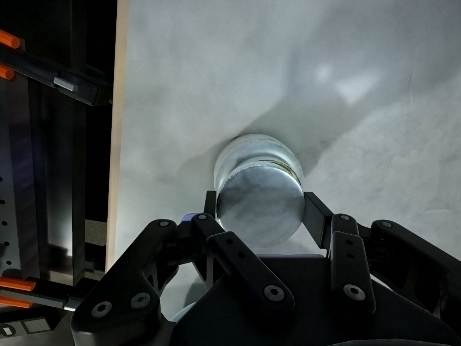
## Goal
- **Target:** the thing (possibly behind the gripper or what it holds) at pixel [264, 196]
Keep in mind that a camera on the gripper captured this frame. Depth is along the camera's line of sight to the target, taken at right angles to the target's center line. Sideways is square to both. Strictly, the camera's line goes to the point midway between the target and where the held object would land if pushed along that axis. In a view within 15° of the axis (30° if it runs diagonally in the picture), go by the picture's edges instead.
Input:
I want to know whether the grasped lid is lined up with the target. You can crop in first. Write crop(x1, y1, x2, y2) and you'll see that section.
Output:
crop(170, 110, 350, 290)
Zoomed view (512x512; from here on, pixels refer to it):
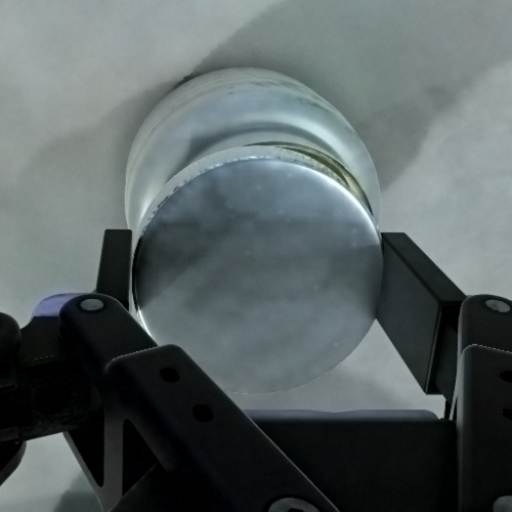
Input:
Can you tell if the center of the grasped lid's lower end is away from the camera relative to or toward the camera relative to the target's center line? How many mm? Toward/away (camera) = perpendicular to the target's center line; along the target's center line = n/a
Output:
away, 0.2 mm
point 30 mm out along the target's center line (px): (292, 300)
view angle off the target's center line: 26°
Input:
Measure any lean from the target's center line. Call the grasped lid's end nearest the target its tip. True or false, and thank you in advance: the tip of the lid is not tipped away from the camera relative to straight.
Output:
False
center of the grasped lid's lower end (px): (252, 263)
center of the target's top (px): (268, 246)
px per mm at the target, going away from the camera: 3.3
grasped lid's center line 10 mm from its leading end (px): (258, 277)
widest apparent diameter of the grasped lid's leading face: 241 px
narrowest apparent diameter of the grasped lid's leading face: 223 px
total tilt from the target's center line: 4°
